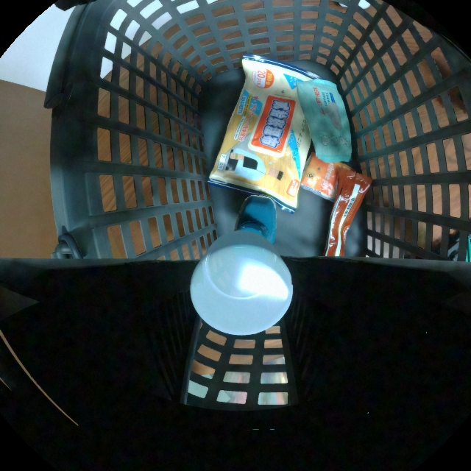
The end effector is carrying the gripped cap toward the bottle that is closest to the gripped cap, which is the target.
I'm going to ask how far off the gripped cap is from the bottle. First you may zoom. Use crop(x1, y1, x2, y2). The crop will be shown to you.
crop(190, 190, 320, 320)
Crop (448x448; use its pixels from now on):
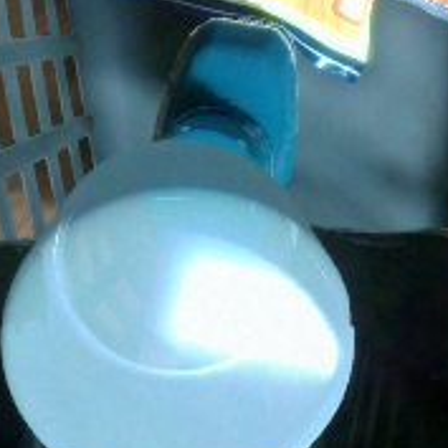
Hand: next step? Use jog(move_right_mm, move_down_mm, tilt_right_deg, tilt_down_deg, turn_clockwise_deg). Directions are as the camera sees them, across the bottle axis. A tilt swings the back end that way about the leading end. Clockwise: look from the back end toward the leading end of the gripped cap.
jog(-5.4, 5.3, -9, 1, 0)
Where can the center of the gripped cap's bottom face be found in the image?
(178, 266)
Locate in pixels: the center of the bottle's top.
(200, 189)
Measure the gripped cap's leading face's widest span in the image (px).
258
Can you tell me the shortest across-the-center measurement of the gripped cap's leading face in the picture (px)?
242
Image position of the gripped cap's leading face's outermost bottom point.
(177, 380)
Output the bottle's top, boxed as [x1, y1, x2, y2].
[142, 130, 260, 246]
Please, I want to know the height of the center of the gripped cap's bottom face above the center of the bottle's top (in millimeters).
61.5
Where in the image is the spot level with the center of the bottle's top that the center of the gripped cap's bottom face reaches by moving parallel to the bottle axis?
(226, 166)
